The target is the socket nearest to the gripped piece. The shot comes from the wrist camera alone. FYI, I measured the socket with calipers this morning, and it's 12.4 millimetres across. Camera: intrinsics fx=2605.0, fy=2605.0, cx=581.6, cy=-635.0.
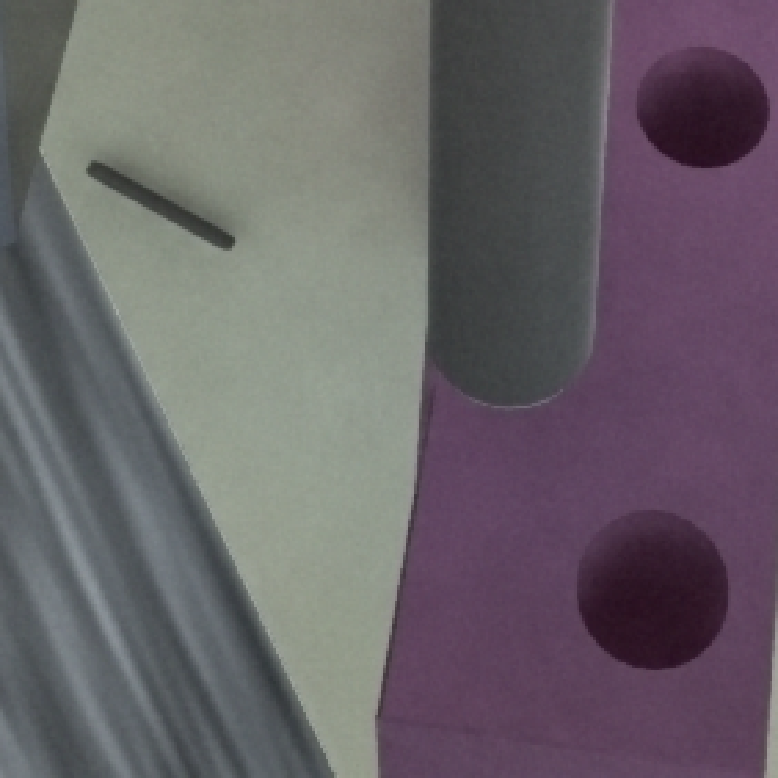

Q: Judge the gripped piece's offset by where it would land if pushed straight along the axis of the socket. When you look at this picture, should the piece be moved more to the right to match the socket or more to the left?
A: right
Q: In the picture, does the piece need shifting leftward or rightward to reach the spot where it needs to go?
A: It needs shifting rightward.
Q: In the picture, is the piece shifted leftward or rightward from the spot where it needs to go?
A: It's shifted leftward.
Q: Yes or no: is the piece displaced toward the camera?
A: Yes
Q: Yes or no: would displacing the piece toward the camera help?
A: No
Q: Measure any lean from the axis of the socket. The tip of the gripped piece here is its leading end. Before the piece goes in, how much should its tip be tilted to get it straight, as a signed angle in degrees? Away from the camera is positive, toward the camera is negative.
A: +14°
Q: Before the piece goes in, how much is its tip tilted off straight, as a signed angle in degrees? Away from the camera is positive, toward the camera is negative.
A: -14°
